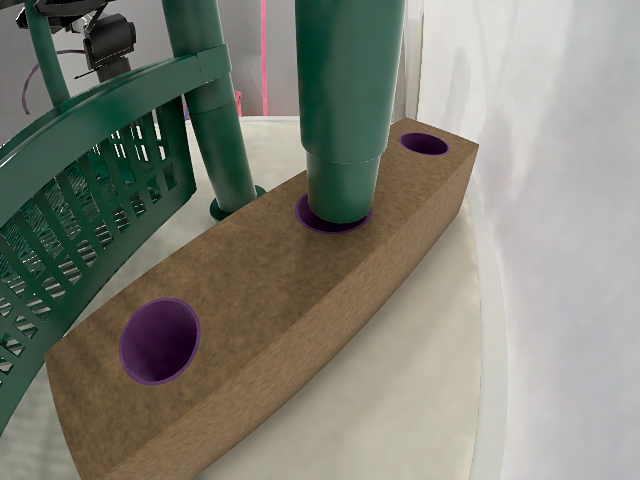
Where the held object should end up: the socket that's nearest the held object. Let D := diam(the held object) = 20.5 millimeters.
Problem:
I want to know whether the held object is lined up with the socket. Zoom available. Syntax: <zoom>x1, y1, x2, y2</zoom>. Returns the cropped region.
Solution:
<zoom>150, 0, 520, 370</zoom>
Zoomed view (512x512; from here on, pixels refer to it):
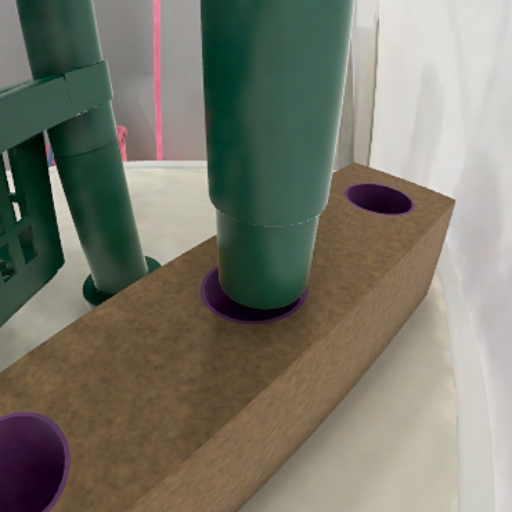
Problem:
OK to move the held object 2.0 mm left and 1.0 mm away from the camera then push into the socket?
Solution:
No. Swing the held object's top 3 deg left and 5 deg away from the camera, pivoting on its lower end. Then make that move, and guide it straight in.
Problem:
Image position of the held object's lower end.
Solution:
(263, 277)
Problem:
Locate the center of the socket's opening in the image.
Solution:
(253, 286)
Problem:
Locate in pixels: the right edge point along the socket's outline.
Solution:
(303, 286)
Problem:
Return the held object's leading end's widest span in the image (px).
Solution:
88 px
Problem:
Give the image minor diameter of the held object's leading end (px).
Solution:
60 px
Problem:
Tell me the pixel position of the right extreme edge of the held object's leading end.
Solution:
(307, 278)
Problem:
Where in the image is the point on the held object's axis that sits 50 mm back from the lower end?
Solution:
(276, 17)
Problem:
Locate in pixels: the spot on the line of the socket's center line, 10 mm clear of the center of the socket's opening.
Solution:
(252, 247)
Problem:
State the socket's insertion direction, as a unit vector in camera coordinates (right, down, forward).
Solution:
[0.05, 0.70, 0.72]
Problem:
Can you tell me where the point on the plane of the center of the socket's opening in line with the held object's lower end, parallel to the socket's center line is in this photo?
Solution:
(263, 289)
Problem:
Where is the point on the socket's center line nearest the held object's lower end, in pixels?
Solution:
(253, 274)
